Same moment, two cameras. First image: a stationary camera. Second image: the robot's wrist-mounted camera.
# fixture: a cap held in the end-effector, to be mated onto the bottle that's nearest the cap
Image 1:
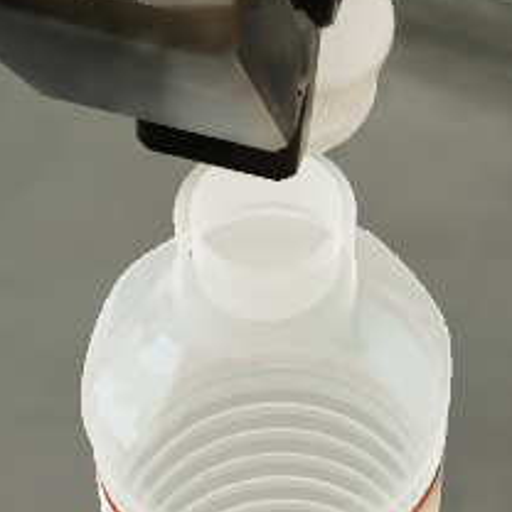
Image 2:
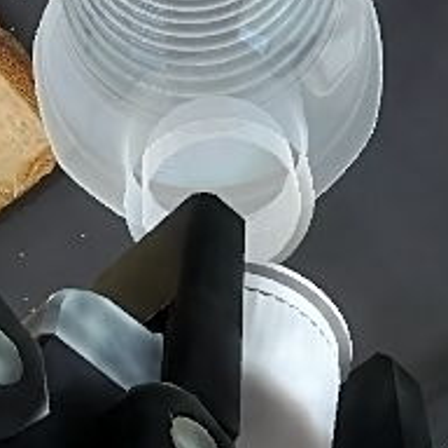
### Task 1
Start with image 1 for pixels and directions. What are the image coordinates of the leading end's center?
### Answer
[277, 72]
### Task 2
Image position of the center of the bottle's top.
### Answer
[266, 205]
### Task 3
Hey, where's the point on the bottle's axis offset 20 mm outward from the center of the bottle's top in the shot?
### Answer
[264, 118]
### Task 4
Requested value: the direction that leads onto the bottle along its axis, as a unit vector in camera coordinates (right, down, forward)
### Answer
[-0.07, 0.70, 0.71]
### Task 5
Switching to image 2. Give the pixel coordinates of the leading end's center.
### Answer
[236, 341]
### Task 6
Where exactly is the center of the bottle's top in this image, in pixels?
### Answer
[221, 209]
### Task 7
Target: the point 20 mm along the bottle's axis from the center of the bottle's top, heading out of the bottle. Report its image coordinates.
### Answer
[230, 288]
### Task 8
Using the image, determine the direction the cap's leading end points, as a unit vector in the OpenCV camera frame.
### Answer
[0.21, -0.63, 0.74]
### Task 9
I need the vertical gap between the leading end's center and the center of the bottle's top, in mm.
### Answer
28.2 mm
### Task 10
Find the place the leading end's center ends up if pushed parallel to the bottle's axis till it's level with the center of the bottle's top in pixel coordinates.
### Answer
[223, 223]
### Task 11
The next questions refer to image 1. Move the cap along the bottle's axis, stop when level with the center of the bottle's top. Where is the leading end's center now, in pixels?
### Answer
[278, 197]
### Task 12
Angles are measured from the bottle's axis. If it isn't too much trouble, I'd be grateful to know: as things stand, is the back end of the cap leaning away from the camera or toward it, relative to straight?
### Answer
Toward
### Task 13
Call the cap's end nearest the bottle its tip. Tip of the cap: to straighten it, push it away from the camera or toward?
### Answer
Toward
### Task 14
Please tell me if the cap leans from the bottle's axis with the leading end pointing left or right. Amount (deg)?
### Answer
Left, 12.0 degrees
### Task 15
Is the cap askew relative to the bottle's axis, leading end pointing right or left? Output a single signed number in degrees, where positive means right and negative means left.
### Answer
-12.0
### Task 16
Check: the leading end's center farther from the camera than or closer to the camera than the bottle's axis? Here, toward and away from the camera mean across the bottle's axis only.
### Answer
Farther
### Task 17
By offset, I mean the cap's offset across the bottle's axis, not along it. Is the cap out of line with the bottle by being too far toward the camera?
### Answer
No
